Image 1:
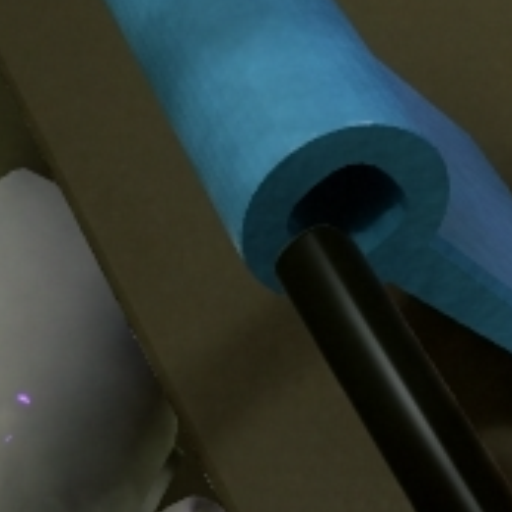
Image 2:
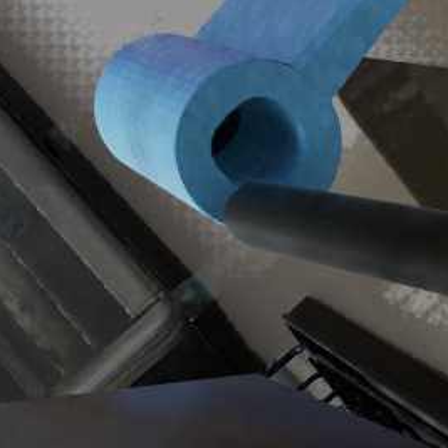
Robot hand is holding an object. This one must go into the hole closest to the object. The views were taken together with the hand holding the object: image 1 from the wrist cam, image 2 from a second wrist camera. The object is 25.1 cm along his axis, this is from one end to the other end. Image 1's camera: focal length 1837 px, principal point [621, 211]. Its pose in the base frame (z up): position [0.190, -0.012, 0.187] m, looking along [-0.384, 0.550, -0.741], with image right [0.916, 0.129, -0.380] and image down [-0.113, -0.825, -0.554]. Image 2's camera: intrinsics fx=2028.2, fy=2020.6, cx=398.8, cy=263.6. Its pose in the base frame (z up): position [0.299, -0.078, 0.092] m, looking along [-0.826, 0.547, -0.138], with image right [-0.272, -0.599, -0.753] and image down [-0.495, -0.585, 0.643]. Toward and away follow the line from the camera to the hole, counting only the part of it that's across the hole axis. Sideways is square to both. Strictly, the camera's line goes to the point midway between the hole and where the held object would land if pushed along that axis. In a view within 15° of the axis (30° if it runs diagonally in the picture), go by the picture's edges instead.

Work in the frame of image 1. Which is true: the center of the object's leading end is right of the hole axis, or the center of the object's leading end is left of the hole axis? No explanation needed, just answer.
Left

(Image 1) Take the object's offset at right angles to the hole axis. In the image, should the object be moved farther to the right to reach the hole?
Yes

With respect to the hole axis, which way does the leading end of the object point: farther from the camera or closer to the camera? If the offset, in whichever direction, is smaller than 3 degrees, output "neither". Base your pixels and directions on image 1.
Closer

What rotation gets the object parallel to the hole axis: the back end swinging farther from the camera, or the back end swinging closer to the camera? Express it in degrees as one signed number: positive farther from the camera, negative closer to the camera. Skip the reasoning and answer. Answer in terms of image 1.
-6.1

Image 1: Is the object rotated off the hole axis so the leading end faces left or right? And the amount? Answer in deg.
Left, 1.1 degrees

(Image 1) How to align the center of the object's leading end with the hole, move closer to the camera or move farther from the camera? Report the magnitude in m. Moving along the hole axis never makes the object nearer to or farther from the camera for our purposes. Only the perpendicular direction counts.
Farther, 0.0066 m

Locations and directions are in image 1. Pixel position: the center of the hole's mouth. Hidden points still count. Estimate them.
[348, 215]

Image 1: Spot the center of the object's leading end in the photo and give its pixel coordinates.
[310, 250]

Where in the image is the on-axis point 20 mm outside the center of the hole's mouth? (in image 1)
[423, 338]

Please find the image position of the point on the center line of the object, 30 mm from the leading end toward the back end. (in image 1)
[448, 475]

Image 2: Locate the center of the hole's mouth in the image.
[259, 146]

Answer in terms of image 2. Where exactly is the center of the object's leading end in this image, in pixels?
[251, 212]

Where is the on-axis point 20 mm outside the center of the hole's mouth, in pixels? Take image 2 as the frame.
[299, 163]

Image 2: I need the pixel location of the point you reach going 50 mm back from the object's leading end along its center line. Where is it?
[404, 244]

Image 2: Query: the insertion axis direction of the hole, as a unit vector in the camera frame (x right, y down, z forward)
[-0.31, -0.16, 0.94]

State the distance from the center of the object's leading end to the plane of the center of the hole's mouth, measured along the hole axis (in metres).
0.0087 m

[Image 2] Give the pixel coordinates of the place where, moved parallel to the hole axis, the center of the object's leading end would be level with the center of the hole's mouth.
[235, 203]

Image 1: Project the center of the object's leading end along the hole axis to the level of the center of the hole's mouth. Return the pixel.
[280, 198]
